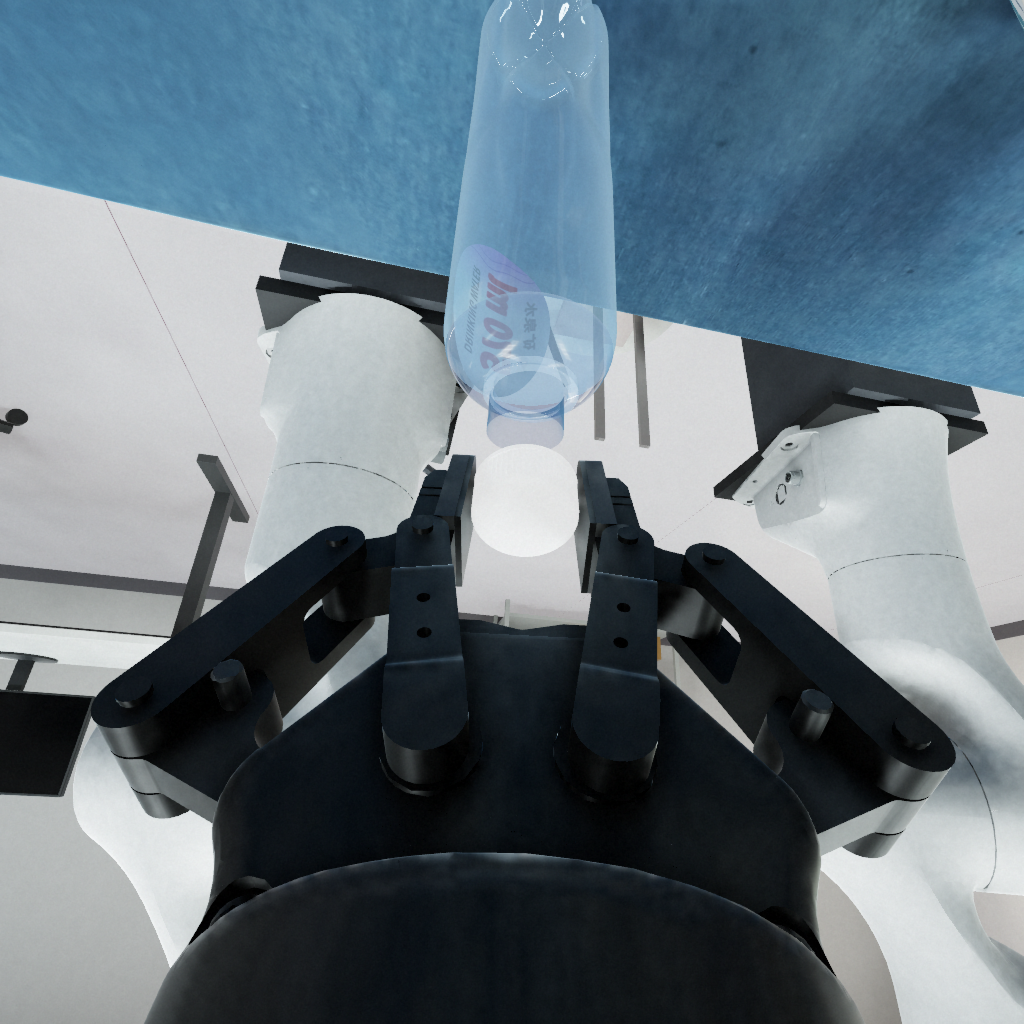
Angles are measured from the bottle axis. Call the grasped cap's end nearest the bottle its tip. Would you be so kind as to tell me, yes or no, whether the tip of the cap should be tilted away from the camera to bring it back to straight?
No
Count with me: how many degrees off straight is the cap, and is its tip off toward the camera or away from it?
26 degrees, away from the camera.
